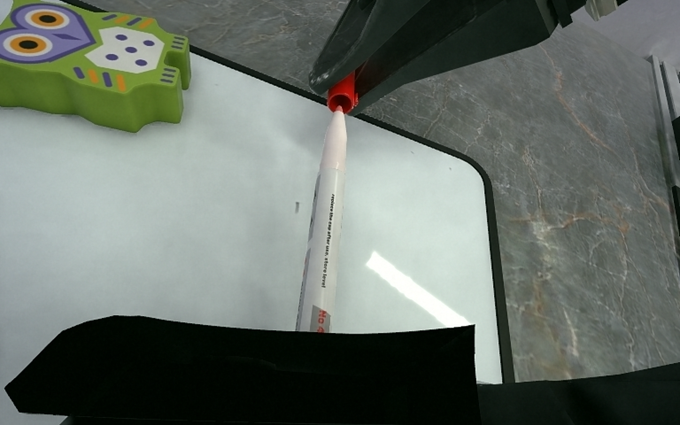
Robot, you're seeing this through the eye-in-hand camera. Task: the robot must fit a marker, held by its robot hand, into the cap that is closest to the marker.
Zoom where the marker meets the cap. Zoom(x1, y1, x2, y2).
zoom(290, 60, 390, 160)
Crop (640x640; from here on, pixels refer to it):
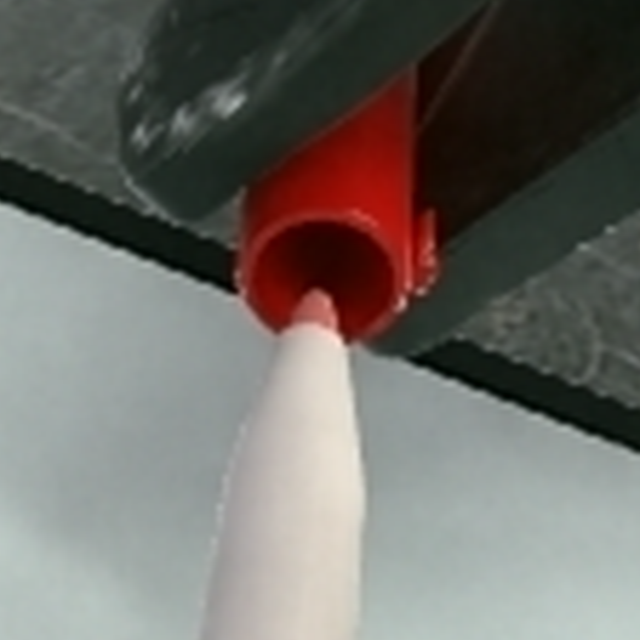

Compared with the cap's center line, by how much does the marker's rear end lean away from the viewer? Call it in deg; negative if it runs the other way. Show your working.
Leading end at (317, 297)
20 mm back along its center line: (287, 556)
If it were straight, that would be at (307, 527)
The difference has a component of 31.4 px away from the viewer
At about 12.96 px/mm, that's 31.4 / 12.96 = 2.4 mm
Its rear end leans asin(2.4 / 20) = 7° that way, so its leading end points toward the viewer
=> 7

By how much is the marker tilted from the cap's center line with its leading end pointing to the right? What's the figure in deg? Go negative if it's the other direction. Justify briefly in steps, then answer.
Leading end at (317, 297)
20 mm back along its center line: (287, 556)
If it were straight, that would be at (307, 527)
The difference has a component of 18.8 px to the left
At about 17.86 px/mm, that's 18.8 / 17.86 = 1.1 mm
Its rear end leans asin(1.1 / 20) = 3° that way, so its leading end points to the right
=> 3

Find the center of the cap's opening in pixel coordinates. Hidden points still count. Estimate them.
(323, 280)

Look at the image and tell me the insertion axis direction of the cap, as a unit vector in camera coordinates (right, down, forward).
[0.03, -0.83, 0.56]

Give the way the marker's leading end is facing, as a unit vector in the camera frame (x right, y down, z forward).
[0.08, -0.89, 0.46]

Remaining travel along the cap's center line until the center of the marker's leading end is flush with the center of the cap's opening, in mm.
1.6 mm

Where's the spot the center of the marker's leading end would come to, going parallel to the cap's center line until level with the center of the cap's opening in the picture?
(318, 280)
